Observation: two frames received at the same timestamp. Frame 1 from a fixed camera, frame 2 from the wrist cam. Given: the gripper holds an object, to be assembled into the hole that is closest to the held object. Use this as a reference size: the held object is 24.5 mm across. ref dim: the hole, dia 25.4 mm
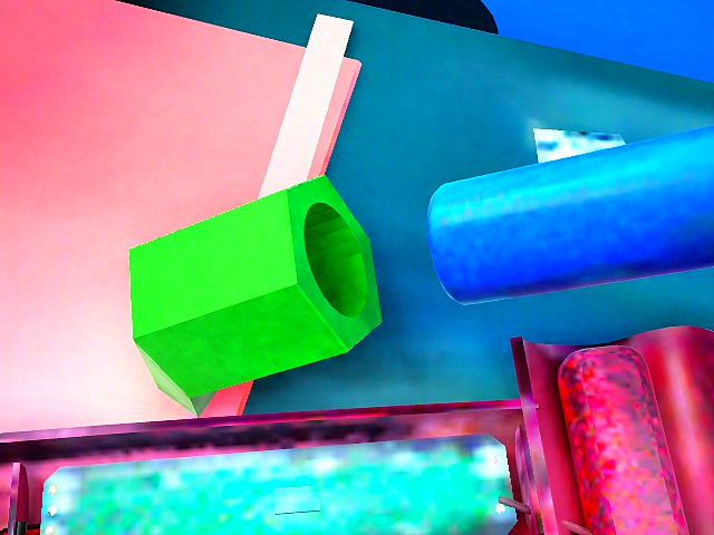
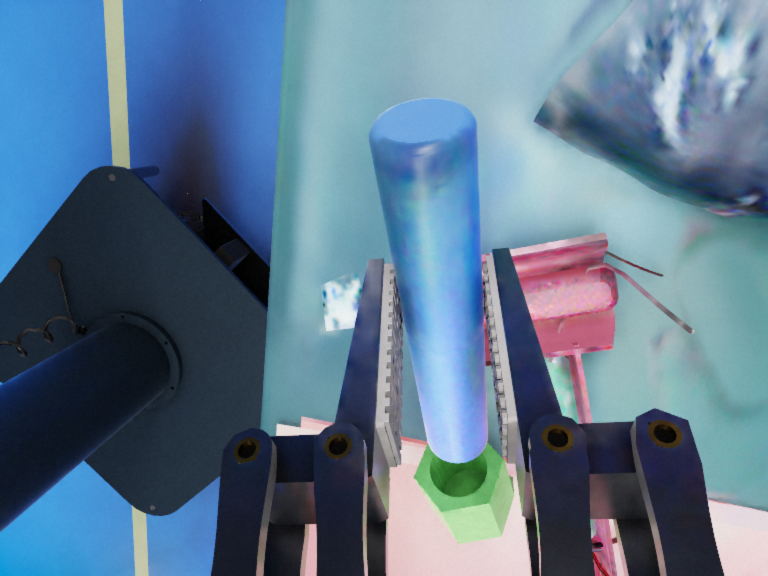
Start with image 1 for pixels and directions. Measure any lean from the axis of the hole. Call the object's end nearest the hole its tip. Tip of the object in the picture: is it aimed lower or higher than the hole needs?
higher
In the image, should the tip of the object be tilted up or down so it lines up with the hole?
down
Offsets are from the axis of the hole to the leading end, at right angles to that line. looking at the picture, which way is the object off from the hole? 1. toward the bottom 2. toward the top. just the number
1
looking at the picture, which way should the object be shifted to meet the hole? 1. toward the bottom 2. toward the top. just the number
2
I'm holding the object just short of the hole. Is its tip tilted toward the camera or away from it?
Away from the camera.
